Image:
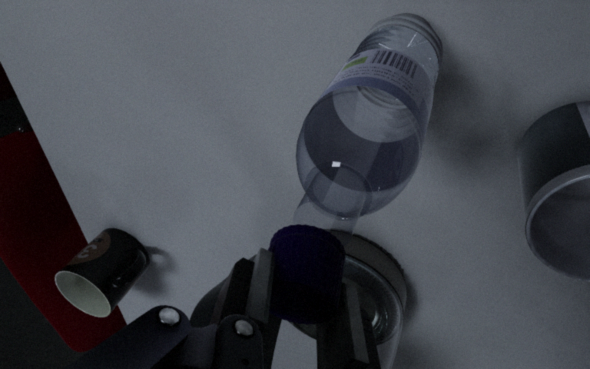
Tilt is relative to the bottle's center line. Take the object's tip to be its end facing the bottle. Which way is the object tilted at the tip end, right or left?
Left
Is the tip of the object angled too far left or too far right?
Too far left
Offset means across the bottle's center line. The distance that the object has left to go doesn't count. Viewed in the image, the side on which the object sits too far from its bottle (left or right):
Left
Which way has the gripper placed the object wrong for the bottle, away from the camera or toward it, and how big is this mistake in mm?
Away from the camera, 6 mm.
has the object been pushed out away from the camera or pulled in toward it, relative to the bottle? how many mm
pushed out away from the camera, 6 mm
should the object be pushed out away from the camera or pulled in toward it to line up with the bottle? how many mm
pulled in toward the camera, 6 mm
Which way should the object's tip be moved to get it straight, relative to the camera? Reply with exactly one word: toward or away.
away
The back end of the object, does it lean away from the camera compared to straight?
Yes
